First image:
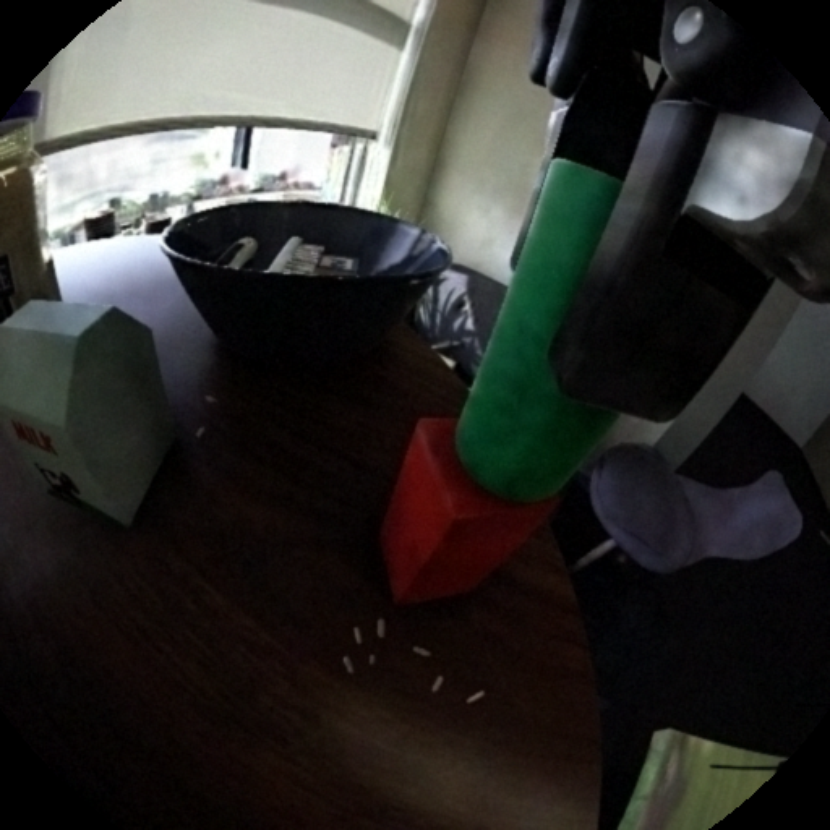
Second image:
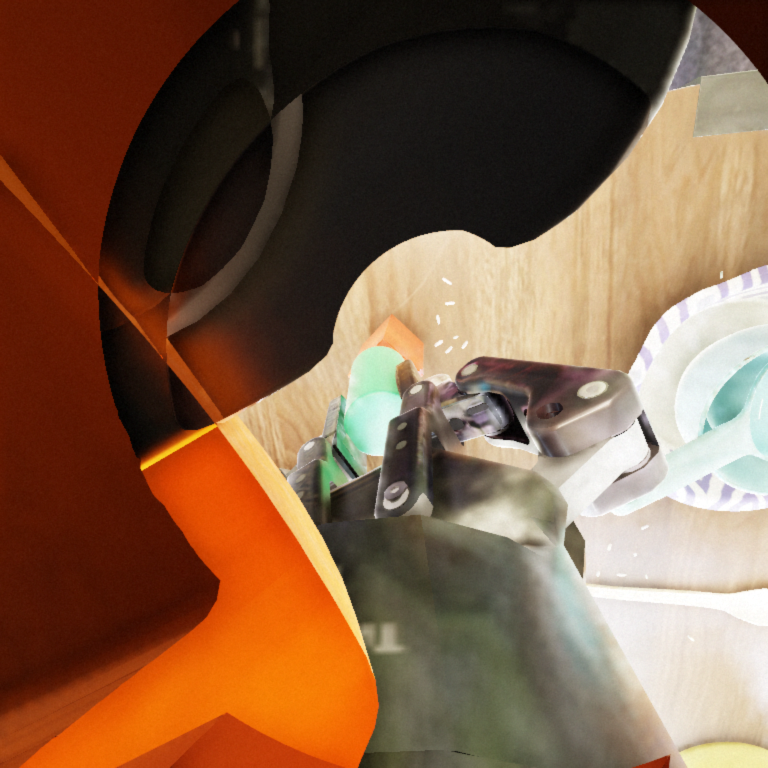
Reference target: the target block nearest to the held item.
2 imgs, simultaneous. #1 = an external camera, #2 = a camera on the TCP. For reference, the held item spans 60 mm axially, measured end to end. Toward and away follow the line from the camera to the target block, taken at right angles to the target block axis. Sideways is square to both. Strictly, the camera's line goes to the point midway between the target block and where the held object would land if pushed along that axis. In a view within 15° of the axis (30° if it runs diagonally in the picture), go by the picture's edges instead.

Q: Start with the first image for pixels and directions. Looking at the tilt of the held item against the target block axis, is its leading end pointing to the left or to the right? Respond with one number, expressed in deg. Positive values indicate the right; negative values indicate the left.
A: 1

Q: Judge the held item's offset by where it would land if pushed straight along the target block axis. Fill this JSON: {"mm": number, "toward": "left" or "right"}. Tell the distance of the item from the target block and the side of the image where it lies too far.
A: {"mm": 3.3, "toward": "right"}

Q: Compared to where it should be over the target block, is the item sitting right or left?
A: right

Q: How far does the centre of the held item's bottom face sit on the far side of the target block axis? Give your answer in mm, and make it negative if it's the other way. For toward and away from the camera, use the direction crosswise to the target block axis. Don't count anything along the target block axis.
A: 2.7

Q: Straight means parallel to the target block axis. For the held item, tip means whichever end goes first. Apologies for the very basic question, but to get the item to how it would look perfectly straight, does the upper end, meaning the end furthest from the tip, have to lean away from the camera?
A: Yes

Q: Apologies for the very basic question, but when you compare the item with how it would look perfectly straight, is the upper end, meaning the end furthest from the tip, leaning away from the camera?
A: No
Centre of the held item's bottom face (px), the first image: (513, 449)
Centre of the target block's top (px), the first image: (490, 459)
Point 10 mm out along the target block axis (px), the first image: (507, 429)
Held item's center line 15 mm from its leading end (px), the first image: (538, 405)
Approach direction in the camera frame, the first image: [-0.24, 0.72, 0.65]
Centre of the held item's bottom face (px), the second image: (379, 372)
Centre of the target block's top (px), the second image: (385, 375)
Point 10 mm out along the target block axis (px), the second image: (383, 382)
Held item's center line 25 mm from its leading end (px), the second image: (380, 391)
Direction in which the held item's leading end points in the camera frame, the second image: [-0.03, -0.38, 0.92]
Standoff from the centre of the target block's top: 3.9 mm
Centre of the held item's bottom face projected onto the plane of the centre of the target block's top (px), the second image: (379, 369)
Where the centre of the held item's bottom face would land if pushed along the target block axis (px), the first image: (506, 460)

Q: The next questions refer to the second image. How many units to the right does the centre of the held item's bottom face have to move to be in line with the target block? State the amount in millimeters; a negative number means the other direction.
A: 3.4

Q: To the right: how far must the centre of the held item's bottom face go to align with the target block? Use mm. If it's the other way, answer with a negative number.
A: 3.4
